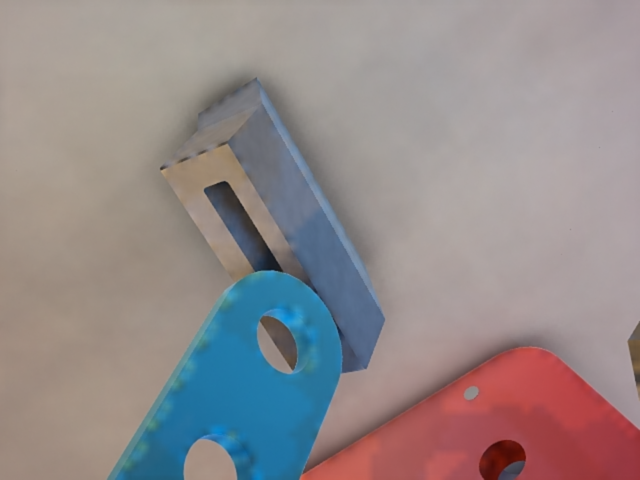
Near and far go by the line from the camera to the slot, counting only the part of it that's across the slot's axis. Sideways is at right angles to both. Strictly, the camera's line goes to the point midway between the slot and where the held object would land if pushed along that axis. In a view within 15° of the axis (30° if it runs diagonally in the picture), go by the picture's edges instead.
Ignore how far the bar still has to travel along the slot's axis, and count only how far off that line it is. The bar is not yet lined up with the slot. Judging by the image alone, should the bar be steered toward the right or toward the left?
Toward the left

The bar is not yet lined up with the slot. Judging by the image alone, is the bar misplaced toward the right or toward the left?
Toward the right

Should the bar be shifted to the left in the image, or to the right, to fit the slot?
It should be shifted to the left.

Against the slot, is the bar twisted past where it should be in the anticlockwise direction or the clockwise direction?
anticlockwise

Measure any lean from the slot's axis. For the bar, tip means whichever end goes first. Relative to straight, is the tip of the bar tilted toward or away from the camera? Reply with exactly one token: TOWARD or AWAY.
TOWARD

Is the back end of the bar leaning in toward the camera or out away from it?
away

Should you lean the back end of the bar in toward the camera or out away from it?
toward
